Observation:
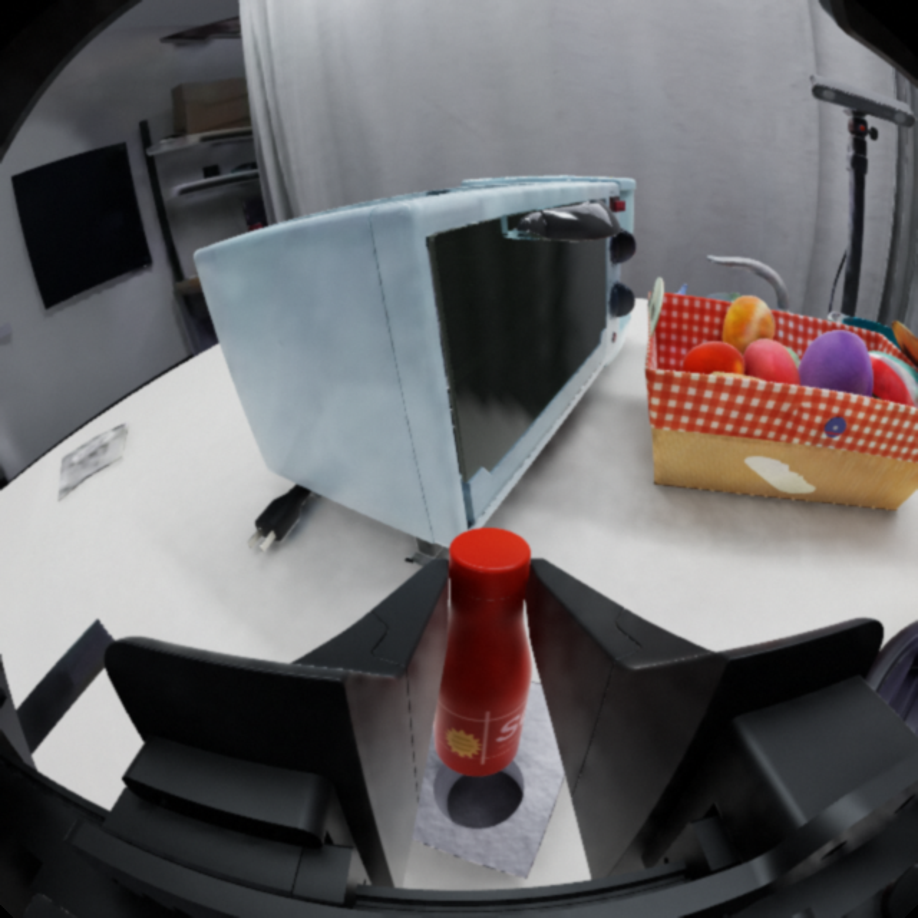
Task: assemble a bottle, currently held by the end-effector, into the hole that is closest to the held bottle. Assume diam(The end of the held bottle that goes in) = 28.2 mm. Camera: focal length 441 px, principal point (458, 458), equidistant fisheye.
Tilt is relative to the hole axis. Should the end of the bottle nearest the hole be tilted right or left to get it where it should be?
right

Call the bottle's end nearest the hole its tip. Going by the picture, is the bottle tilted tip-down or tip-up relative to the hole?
tip-down

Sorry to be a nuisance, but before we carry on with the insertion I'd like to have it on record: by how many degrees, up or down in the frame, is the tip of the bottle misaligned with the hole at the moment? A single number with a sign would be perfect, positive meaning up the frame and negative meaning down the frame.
-16°

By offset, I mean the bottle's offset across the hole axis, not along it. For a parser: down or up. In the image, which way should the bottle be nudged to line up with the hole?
down

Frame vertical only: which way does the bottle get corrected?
Toward the bottom

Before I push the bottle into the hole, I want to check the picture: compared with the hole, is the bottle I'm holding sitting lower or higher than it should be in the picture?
higher
